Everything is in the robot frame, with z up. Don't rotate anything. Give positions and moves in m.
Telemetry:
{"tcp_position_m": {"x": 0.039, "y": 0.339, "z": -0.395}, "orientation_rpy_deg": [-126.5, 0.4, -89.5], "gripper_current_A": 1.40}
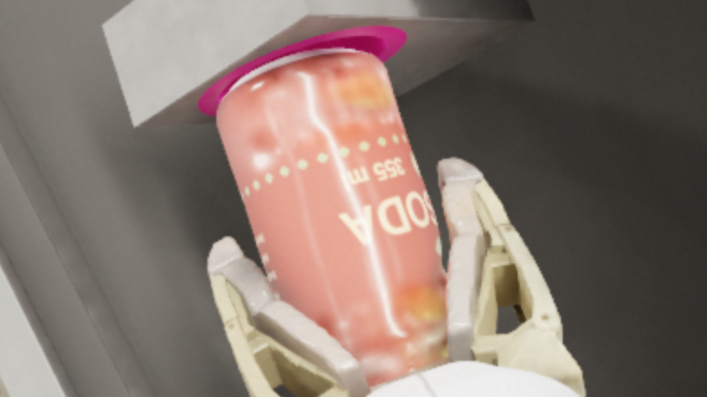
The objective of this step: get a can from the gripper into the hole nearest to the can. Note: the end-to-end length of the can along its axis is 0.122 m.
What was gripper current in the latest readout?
1.40 A
